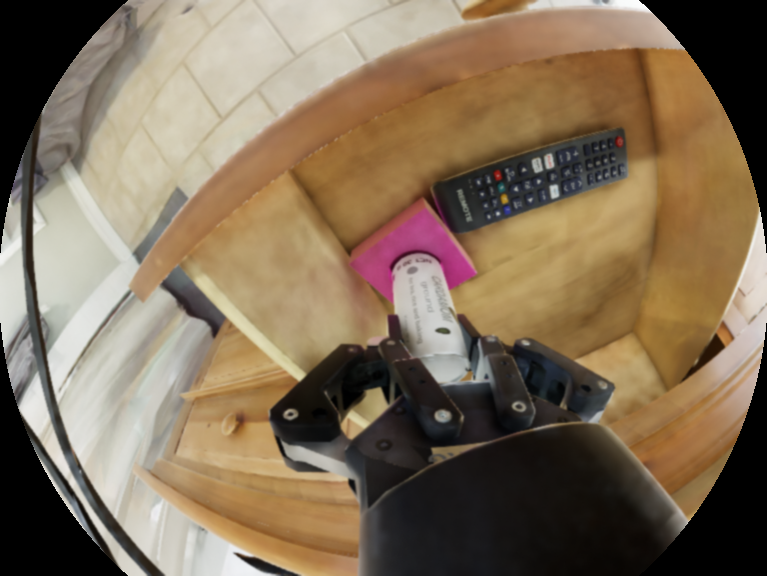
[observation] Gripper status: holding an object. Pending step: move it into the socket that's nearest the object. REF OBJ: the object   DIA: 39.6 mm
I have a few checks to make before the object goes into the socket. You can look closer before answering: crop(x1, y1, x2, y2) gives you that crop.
crop(330, 220, 510, 400)
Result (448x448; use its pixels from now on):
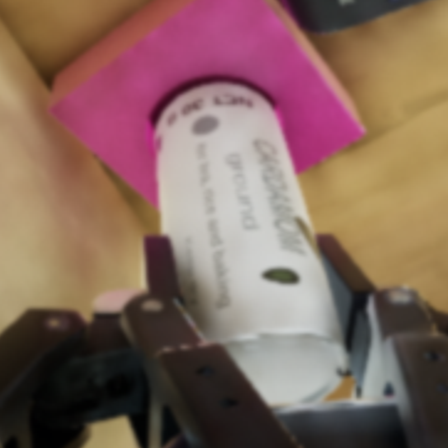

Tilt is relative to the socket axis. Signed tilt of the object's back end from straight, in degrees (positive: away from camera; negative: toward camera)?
+2°

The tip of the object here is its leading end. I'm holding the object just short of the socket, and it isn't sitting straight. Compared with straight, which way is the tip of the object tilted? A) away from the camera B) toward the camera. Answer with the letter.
B

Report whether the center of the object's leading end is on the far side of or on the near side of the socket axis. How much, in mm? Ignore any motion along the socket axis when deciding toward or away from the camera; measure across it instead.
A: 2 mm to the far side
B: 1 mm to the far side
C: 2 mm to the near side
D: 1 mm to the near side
C

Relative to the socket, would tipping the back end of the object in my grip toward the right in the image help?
No

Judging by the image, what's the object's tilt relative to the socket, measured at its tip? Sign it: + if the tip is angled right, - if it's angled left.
-3°

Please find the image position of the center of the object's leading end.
(216, 133)

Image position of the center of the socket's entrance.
(214, 134)

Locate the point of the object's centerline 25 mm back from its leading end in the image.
(227, 187)

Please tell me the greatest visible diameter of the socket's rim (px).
137

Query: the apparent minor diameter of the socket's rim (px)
111

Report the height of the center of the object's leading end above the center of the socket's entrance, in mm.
3

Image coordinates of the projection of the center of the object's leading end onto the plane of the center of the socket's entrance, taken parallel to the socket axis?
(215, 128)

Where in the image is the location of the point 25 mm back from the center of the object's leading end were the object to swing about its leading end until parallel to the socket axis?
(222, 185)

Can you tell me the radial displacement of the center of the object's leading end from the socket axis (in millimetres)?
2
